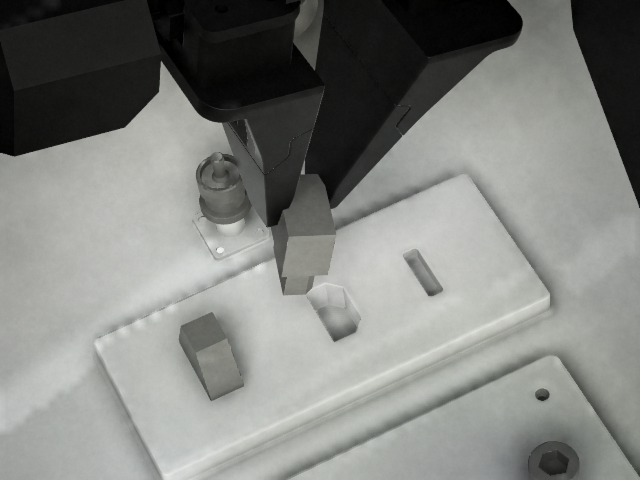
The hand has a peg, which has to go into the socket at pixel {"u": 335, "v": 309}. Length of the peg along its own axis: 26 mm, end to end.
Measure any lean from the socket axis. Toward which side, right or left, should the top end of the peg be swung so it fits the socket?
left

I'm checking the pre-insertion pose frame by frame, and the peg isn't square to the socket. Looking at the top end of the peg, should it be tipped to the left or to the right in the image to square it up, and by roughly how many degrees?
To the left, about 13°

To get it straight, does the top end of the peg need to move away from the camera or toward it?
Toward

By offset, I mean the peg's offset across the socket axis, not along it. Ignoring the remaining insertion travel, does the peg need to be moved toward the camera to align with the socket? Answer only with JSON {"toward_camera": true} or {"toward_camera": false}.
{"toward_camera": false}

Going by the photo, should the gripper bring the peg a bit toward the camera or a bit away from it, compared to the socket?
A bit away from the camera, 5 mm.

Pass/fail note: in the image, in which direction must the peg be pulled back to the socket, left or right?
Right

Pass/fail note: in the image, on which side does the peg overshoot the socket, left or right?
Left

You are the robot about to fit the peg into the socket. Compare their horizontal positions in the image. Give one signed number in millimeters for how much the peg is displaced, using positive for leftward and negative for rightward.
+10 mm
